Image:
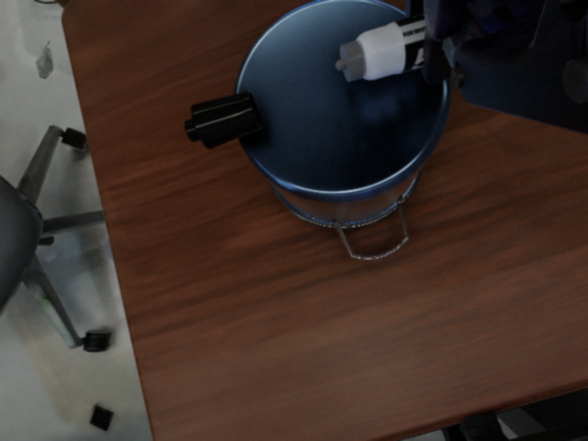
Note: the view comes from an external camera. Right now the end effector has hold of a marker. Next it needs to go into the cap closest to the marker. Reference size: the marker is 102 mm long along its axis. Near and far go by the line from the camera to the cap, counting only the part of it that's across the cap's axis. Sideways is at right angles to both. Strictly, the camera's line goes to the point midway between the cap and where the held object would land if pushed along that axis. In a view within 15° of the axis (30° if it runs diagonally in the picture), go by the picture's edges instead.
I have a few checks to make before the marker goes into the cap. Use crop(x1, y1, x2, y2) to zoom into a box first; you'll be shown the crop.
crop(170, 0, 470, 300)
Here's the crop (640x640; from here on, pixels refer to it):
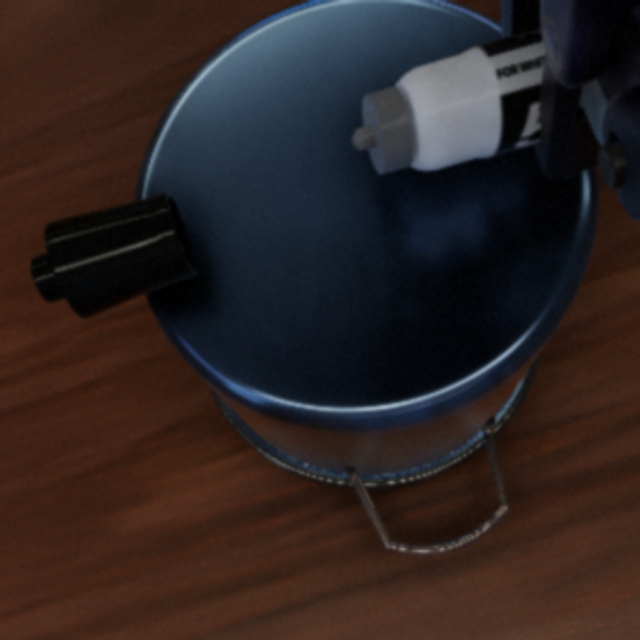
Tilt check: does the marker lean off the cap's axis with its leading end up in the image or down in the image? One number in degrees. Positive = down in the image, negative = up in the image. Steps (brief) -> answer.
Leading end at [352, 141]
20 mm back along its center line: [465, 108]
If it were straight, that would be at [466, 102]
The difference has a component of 4.6 px down in the image
At about 6.34 px/mm, that's 4.6 / 6.34 = 0.7 mm
Its rear end leans asin(0.7 / 20) = 2° that way, so its leading end points up in the image
Final answer: -2
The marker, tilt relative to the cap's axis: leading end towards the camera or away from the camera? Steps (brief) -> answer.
If it were straight, the marker would be seen about 96° from end-on
It's seen about 101° from end-on
Its rear end leans 101 - 96 = 5° away from the camera, so its leading end points towards the camera
Final answer: towards
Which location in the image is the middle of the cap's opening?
[182, 233]
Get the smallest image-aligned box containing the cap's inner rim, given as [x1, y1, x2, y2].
[168, 195, 195, 271]
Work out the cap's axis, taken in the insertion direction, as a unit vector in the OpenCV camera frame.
[-0.95, 0.28, 0.11]
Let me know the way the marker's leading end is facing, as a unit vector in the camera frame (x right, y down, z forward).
[-0.96, 0.27, 0.03]
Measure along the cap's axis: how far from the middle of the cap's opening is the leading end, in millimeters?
33.6 mm
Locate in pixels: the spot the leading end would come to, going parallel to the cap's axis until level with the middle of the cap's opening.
[168, 203]
